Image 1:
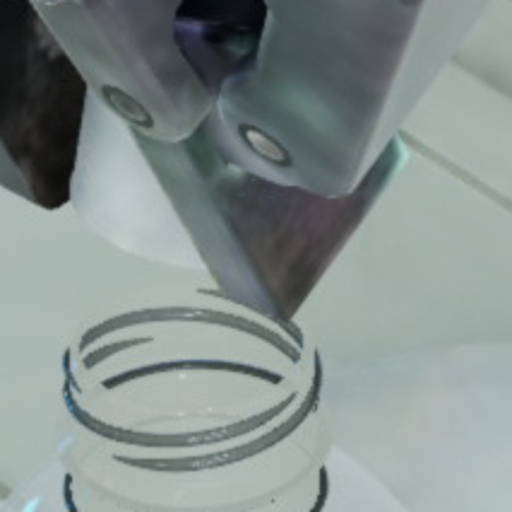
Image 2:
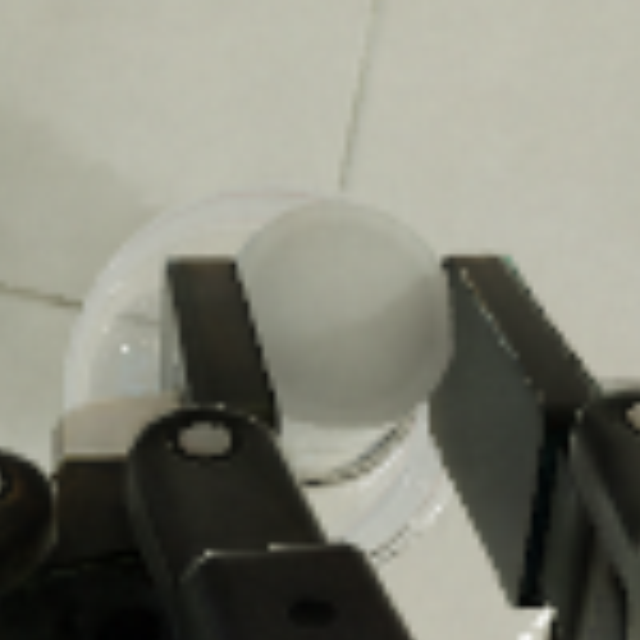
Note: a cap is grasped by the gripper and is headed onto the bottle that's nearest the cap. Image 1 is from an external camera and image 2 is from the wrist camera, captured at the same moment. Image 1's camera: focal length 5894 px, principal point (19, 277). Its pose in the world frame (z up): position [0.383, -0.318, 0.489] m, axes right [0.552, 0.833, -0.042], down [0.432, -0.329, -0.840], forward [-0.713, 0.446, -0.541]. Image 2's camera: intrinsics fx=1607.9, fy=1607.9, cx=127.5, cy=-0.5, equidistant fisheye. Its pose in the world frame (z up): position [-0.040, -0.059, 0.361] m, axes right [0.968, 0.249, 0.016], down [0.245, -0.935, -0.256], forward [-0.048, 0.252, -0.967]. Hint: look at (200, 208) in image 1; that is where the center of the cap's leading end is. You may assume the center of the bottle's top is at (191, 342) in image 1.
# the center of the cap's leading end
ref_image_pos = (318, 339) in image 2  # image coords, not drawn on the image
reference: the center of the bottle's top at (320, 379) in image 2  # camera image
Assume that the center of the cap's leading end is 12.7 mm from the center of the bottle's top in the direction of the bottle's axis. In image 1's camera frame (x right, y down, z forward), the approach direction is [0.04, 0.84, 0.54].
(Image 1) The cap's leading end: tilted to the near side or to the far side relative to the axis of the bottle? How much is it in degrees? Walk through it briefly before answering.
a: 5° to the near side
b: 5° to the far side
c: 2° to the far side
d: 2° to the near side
If it were straight, the cap would be seen about 58° from end-on
It's seen about 63° from end-on
Its tail end leans 63 - 58 = 5° to the far side, so its leading end points to the near side
Answer: a

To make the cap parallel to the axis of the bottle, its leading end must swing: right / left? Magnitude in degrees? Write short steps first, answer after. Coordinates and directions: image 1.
Leading end at (200, 208)
10 mm back along its center line: (214, 117)
If it were straight, that would be at (198, 120)
The difference has a component of 16.2 px right
At about 10.37 px/mm, that's 16.2 / 10.37 = 1.6 mm
Its tail end leans asin(1.6 / 10) = 9° that way, so its leading end points left
Answer: Right, 9°

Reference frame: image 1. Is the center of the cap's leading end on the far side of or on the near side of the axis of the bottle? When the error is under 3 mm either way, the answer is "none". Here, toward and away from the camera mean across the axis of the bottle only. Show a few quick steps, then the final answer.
Leading end at (200, 208), bottle at (191, 342)
Gap along the axis ≈ 12.7 mm
Pushed straight on, it lands at (204, 318)
Its miss has a component of 24.2 px to the far side
Scale that way ≈ 5.63 px/mm
Offset = 24.2 / 5.63 = 4.3 mm
Answer: Far side
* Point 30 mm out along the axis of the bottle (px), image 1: (182, 78)
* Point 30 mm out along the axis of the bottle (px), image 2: (360, 371)
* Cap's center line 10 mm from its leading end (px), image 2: (337, 319)
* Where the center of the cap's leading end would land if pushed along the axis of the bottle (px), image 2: (304, 344)

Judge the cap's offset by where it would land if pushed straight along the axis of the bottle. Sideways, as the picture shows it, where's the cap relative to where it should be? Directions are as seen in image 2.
Too far left

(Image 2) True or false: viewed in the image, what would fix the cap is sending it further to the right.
True

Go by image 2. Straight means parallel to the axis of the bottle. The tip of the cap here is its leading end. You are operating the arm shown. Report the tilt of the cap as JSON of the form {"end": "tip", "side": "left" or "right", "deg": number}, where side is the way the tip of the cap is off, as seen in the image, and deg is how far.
{"end": "tip", "side": "left", "deg": 4}
